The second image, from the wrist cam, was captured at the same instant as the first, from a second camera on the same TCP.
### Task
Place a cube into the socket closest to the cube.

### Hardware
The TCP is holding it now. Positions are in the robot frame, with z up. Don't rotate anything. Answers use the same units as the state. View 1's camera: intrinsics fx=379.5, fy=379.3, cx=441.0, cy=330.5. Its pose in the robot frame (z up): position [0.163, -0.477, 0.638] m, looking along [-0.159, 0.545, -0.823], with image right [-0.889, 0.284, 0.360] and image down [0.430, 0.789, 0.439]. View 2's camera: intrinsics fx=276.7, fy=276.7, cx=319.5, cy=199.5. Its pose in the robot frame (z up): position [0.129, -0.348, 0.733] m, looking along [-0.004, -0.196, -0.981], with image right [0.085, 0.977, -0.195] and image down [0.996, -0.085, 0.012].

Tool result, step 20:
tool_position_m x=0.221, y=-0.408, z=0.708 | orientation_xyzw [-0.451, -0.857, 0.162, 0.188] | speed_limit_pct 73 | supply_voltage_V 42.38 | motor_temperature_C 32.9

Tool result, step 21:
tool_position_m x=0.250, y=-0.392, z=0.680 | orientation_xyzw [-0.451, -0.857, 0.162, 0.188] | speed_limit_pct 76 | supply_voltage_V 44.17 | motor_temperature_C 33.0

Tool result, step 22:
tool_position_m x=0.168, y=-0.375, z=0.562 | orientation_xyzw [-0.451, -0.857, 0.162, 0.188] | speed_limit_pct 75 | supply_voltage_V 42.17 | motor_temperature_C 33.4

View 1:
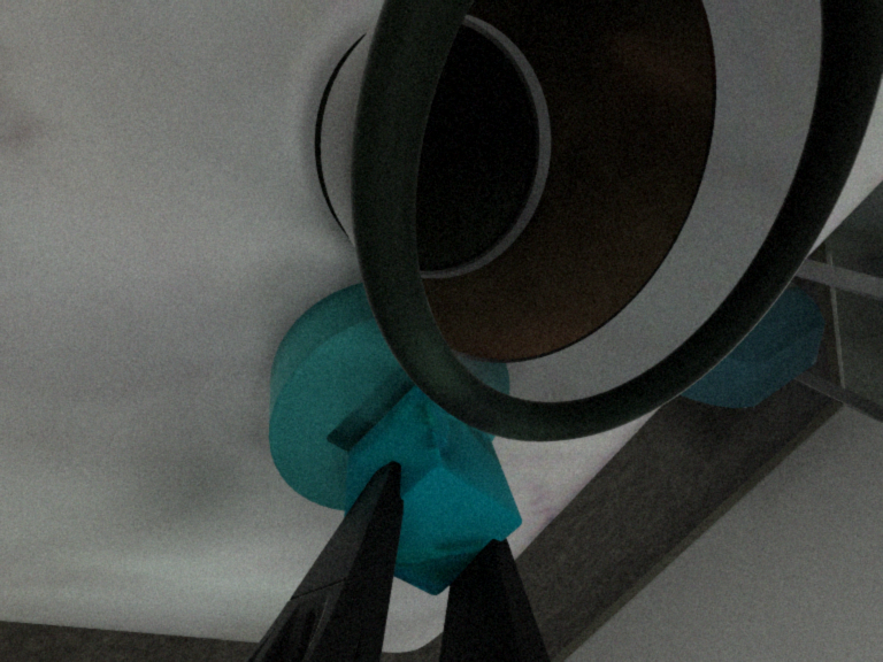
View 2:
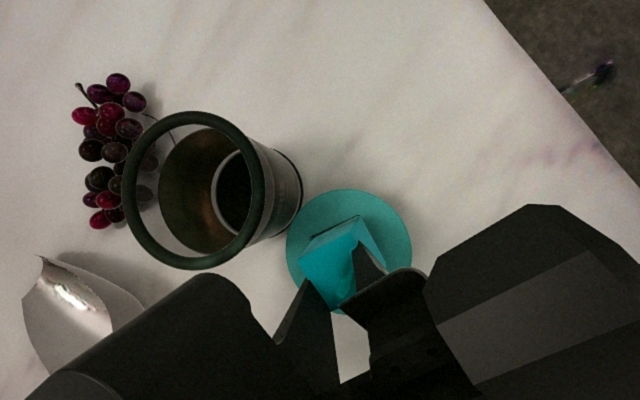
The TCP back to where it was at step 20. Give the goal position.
x=0.221, y=-0.408, z=0.708
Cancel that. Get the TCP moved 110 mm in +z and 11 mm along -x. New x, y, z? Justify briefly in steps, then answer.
Now at x=0.168, y=-0.375, z=0.562
Move by x=-0.011, y=0.000, z=0.110
x: 0.168 - 0.011 = 0.157
y: -0.375 + 0.000 = -0.375
z: 0.562 + 0.110 = 0.672
So: x=0.157, y=-0.375, z=0.672
